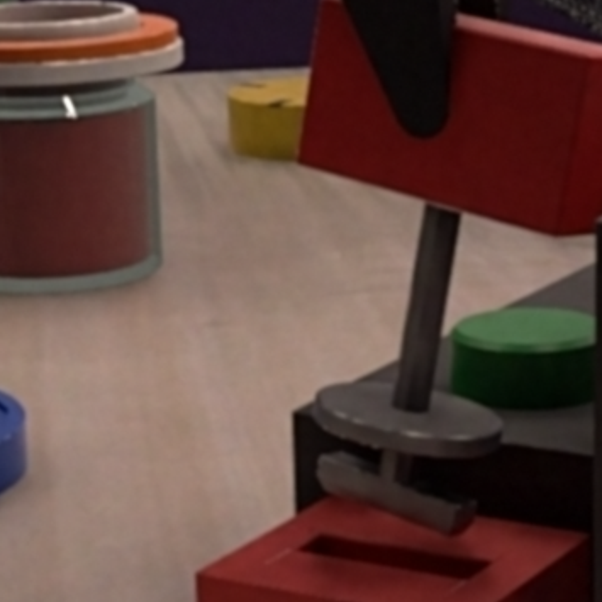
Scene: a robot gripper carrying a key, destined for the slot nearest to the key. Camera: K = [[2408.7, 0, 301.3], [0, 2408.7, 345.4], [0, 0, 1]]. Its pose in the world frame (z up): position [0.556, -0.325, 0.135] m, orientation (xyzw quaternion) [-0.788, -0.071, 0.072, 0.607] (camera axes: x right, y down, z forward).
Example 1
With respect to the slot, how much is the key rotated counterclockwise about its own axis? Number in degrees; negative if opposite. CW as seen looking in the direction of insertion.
-8
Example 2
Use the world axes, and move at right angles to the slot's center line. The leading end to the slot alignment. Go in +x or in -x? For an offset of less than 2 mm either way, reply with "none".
none
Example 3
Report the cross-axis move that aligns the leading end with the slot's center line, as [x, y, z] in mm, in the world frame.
[-0.2, 0.0, 0.0]
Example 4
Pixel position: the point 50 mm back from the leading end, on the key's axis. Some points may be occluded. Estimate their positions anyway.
(452, 156)
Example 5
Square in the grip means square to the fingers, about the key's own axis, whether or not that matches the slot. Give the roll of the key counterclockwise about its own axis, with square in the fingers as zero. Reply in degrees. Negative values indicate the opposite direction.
-7
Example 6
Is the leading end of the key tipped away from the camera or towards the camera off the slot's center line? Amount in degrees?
towards, 2°
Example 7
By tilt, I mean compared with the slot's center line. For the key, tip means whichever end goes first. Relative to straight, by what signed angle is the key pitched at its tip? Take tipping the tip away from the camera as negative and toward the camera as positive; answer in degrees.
+2°
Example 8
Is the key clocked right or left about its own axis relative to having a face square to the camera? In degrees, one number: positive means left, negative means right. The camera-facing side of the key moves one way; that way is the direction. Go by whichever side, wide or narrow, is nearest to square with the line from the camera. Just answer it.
34
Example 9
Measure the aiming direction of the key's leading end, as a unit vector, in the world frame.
[-0.17, -0.06, -0.98]
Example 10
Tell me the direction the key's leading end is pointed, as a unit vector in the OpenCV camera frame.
[-0.15, 0.96, 0.23]
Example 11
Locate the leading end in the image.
(391, 512)
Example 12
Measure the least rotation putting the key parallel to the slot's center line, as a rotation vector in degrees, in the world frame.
[3, -10, 0]
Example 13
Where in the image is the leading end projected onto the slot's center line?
(390, 512)
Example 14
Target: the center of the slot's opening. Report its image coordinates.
(391, 555)
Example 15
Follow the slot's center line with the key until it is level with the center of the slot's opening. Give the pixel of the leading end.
(392, 555)
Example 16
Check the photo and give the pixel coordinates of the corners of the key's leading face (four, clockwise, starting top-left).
(316, 489), (335, 485), (470, 536), (451, 540)
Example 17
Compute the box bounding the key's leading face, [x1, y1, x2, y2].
[316, 485, 470, 540]
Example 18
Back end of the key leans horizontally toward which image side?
Right
